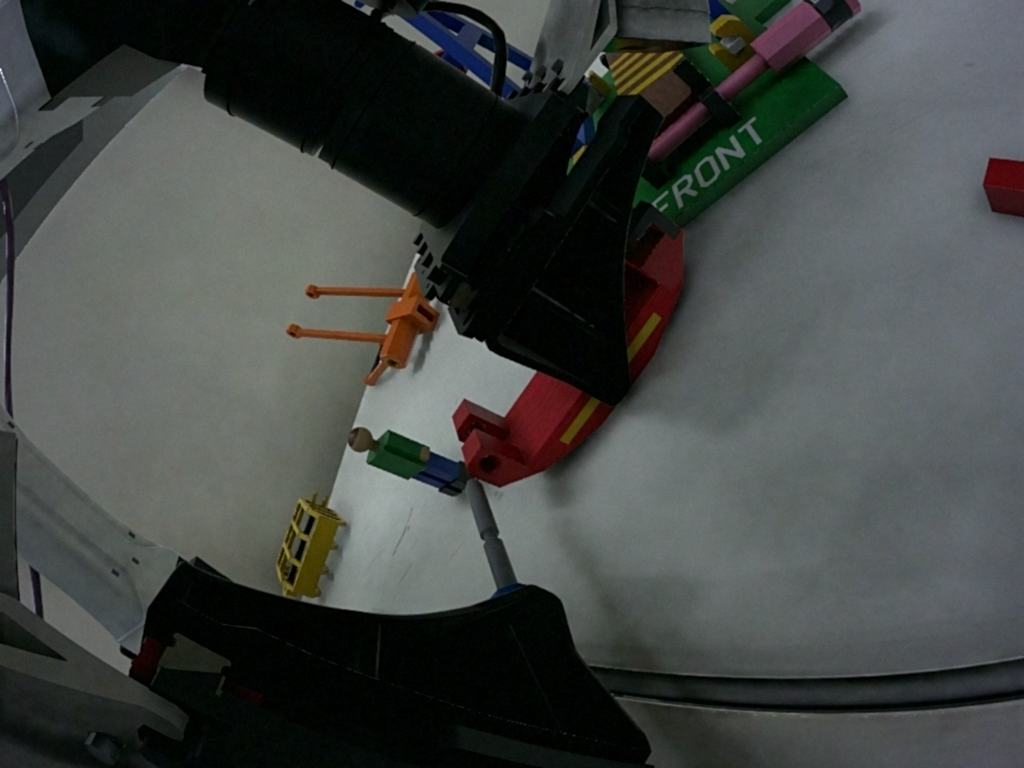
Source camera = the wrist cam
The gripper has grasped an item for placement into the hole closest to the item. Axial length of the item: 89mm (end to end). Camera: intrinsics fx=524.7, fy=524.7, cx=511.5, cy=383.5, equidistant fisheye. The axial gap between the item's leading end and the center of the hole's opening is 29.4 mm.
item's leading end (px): (472, 482)
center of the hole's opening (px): (476, 430)
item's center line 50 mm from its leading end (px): (499, 562)
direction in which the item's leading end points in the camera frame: [-0.26, -0.45, 0.86]
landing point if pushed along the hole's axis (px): (460, 446)
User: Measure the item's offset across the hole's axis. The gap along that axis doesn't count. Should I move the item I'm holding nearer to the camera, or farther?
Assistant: I should move it nearer.
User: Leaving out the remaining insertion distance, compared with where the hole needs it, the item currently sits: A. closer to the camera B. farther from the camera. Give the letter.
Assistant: B
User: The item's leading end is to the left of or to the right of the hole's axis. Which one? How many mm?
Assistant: left, 10.0 mm
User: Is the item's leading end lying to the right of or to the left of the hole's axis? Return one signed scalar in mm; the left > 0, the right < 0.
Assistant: 10.0
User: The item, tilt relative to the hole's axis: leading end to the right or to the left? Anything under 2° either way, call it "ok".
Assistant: ok
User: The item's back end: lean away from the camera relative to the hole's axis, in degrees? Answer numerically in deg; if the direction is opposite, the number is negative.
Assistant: 0
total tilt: 0°
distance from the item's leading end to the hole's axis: 11.5 mm
